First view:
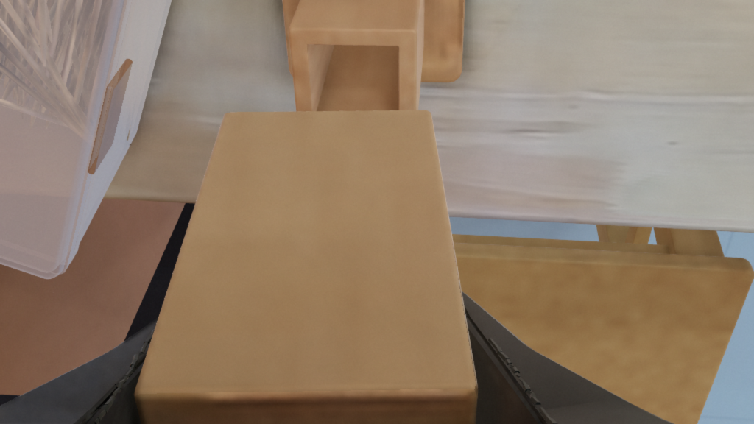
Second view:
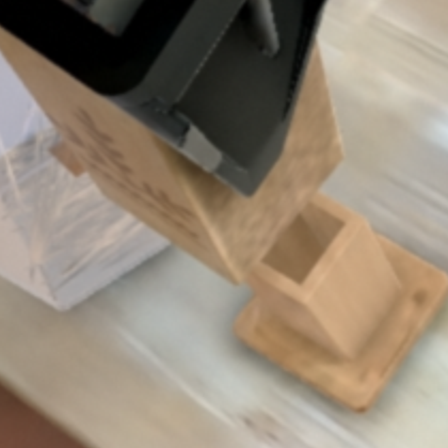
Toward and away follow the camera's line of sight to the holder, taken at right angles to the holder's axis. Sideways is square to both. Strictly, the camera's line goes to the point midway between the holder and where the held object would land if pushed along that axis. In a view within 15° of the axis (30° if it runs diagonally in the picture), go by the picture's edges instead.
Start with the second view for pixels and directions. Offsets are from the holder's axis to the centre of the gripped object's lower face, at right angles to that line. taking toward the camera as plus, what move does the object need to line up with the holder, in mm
-1.1 mm

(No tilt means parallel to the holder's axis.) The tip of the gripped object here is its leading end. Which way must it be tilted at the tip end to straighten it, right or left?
right

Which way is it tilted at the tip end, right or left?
left

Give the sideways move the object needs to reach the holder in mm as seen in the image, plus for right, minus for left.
+4.9 mm

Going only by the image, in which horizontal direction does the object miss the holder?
Leftward

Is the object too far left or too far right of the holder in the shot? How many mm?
Left, 4.9 mm
